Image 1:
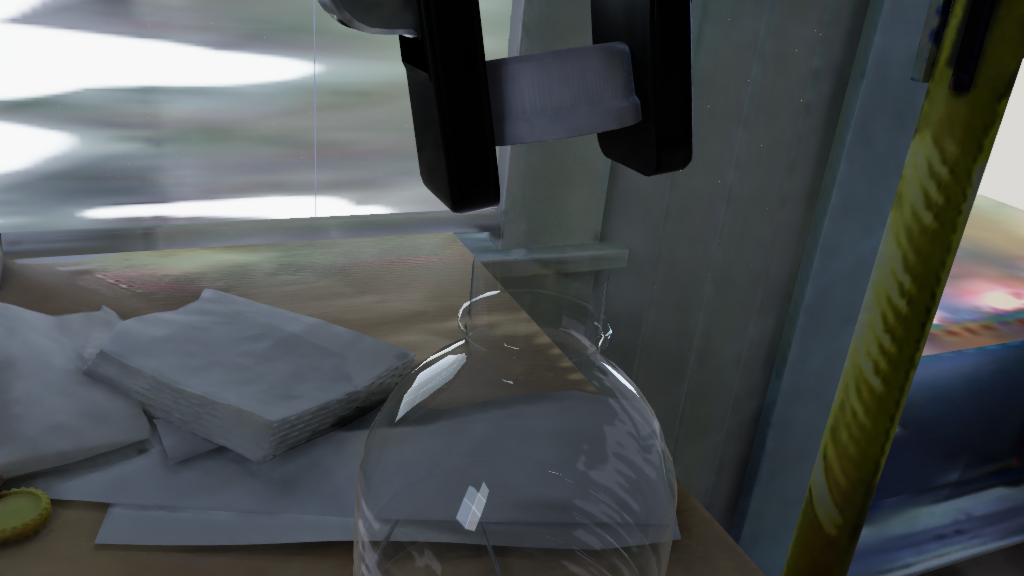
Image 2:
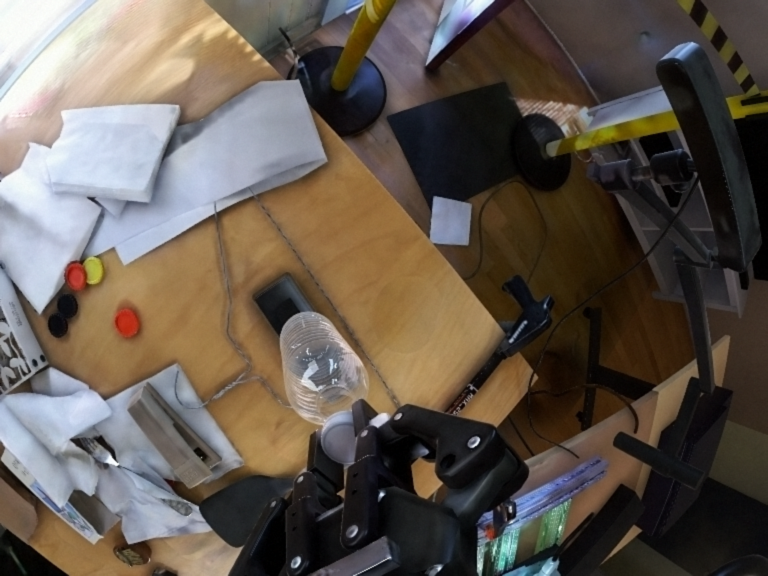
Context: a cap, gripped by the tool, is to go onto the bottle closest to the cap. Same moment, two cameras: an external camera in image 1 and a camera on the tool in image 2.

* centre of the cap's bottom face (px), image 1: (552, 132)
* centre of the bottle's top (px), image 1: (535, 317)
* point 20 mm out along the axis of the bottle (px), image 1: (547, 211)
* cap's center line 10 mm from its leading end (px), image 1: (543, 67)
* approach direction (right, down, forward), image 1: [-0.09, 0.91, 0.41]
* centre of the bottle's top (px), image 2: (336, 405)
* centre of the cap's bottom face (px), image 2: (347, 433)
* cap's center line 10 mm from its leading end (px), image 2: (346, 441)
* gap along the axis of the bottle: 33.9 mm
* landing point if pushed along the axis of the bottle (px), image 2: (336, 408)
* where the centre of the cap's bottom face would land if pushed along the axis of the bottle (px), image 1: (530, 322)
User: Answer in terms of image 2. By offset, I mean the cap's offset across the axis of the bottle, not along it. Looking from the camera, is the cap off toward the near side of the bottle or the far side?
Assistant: Far side
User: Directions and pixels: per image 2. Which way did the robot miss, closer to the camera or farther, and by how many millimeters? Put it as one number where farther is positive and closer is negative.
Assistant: +2.0 mm
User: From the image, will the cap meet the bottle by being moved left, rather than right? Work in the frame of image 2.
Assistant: No
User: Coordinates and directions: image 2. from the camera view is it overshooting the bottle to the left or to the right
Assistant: to the left
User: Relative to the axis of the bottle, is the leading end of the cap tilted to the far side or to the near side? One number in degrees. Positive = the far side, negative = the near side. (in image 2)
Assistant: 9
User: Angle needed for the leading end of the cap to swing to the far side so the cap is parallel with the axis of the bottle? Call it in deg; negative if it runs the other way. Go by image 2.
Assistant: -9
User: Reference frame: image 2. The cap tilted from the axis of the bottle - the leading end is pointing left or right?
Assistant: right
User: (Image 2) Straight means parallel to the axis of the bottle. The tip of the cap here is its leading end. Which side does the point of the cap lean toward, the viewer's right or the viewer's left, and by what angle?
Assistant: The viewer's right, 14°
